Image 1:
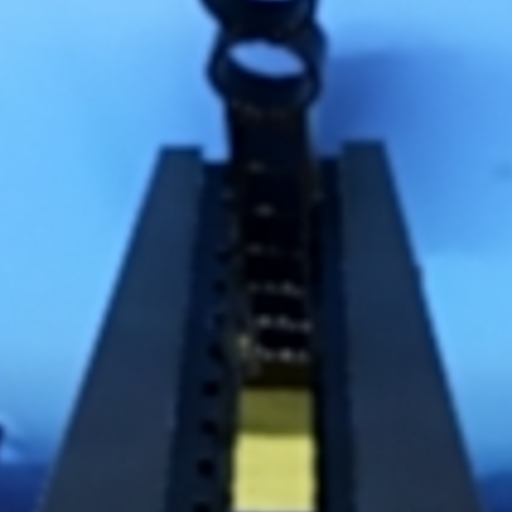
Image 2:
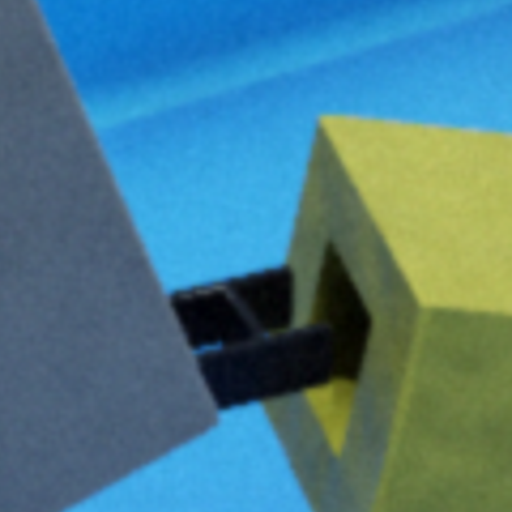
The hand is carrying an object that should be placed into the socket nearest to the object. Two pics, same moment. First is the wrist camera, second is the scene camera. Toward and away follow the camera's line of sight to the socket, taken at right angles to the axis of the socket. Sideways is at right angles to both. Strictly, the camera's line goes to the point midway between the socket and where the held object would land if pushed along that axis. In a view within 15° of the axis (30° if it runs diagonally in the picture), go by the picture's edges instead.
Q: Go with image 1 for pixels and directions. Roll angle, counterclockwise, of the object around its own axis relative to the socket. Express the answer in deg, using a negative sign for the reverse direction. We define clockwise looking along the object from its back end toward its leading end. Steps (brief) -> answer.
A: Across its leading end, its midline runs from [252, 357] to [321, 364]
Matched to the socket, that would run from [252, 362] to [321, 359]
So it's rolled about 11° clockwise
Answer: -11
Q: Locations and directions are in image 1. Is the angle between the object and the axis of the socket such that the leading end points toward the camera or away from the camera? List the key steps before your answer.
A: Leading end at [287, 361]
50 mm back along its center line: [265, 22]
If it were straight, that would be at [384, 167]
The difference has a component of 93.3 px away from the camera
At about 11.32 px/mm, that's 93.3 / 11.32 = 8.2 mm
Its back end leans asin(8.2 / 50) = 9° that way, so its leading end points toward the camera
Answer: Toward
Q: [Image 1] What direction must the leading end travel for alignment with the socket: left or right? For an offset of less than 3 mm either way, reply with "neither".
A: neither
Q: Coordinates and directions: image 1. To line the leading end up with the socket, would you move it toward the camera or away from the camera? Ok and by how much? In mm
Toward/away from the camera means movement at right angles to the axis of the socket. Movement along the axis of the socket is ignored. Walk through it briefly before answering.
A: Image 1: leading end at [287, 361], socket at [299, 348]
Image 2: leading end at [309, 324], socket at [333, 347]
Let g be the gap along the axis, d the offset away from image 1's camera, and s the offset to the right in image 1
s ≈ -0.5 mm
In image 1 it looks -1.8 mm out along the axis: 0.33 g + 0.94 d = -1.8
In image 2 it looks 1.7 mm out along the axis: 0.96 g + 0.22 d + 0.18 s = 1.7
Solving: g = 2.5 mm, d = -2.8 mm
Answer: Away, 2.8 mm
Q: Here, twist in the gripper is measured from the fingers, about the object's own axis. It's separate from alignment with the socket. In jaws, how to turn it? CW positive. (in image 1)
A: -9°
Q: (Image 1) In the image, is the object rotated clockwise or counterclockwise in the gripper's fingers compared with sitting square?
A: clockwise
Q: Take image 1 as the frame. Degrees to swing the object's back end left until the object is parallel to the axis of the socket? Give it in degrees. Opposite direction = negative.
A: -16
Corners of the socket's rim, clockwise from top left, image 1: [240, 302], [355, 306], [358, 394], [240, 391]
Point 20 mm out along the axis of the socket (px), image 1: [331, 287]
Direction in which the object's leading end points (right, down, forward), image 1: [0.03, 0.77, 0.63]
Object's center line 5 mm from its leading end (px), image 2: [237, 341]
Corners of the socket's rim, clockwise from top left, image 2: [328, 235], [372, 319], [339, 461], [296, 373]
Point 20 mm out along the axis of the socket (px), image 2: [38, 317]
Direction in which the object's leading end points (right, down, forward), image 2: [0.95, -0.22, 0.20]
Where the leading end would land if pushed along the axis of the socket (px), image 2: [347, 327]
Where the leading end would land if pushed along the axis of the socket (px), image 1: [283, 367]
